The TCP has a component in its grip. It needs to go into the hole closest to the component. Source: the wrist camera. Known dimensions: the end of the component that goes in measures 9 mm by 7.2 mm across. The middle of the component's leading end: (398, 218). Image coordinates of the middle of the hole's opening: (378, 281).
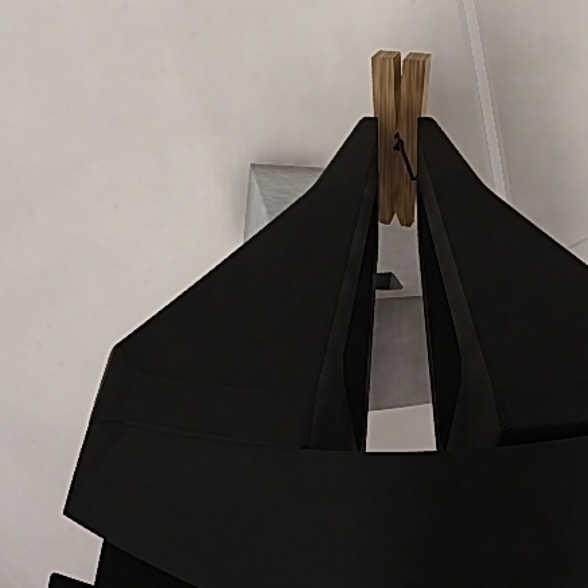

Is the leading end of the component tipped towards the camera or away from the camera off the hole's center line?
away

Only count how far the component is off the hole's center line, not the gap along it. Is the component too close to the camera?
Yes.

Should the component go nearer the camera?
No

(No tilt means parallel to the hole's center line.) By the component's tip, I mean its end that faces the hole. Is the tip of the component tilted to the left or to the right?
The tip is tilted to the right.

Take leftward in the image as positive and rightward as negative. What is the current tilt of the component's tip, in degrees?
-7.2°

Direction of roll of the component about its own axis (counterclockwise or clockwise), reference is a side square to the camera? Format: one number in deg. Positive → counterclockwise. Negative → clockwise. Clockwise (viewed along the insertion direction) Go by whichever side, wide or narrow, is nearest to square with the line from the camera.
-12.2

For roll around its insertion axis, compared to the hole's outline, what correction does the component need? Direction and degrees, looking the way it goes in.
Counterclockwise 32.8°

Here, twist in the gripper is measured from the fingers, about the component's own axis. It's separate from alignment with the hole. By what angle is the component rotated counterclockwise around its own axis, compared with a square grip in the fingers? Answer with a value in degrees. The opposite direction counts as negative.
-13.4
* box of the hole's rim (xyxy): [353, 272, 403, 290]
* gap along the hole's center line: 17.4 mm
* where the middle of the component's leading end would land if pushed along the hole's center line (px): (386, 286)
